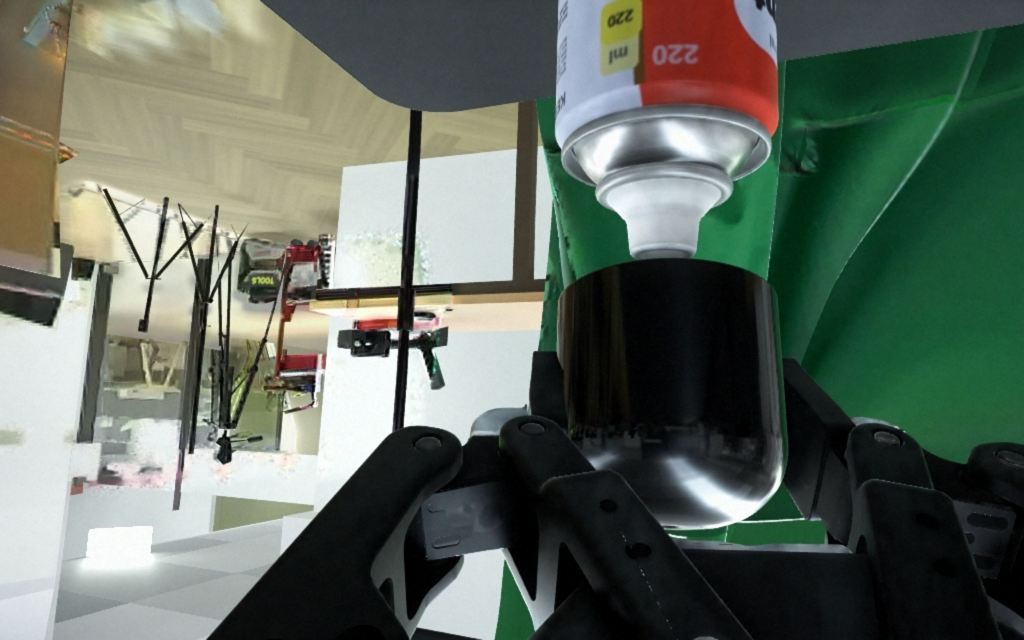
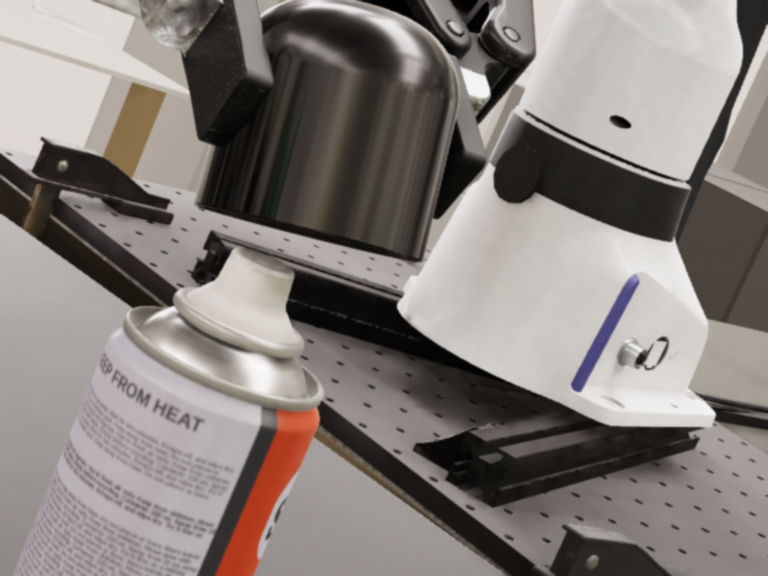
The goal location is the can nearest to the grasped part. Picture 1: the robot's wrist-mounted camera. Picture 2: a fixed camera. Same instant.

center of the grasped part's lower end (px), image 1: (663, 307)
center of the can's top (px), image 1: (662, 255)
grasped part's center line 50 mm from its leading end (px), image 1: (668, 512)
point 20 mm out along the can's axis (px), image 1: (662, 338)
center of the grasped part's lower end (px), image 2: (307, 234)
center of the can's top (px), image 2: (264, 260)
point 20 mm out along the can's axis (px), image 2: (297, 181)
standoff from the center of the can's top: 1.09 cm
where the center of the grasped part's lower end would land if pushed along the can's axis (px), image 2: (289, 277)
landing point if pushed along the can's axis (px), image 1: (663, 265)

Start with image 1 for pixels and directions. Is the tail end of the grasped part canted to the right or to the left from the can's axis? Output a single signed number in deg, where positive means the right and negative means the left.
1

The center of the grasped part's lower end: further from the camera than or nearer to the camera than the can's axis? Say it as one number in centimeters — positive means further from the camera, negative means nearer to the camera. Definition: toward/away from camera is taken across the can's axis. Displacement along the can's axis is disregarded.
1.03

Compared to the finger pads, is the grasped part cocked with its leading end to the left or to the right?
right

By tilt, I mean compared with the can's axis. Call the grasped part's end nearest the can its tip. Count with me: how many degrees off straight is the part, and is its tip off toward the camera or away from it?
15 degrees, away from the camera.
